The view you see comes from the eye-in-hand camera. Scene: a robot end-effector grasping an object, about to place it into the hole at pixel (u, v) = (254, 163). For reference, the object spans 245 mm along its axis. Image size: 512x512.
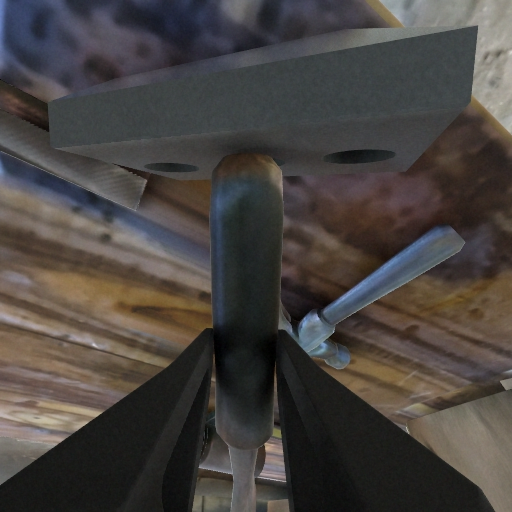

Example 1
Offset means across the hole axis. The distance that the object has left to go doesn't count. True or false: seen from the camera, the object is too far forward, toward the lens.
True
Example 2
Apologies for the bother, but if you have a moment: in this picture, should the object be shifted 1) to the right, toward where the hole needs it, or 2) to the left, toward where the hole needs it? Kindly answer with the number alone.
1
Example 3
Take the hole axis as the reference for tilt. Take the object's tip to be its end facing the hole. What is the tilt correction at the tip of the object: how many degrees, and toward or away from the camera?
2° toward the camera
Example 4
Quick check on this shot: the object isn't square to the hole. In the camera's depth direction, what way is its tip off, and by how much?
Away from the camera, 2°
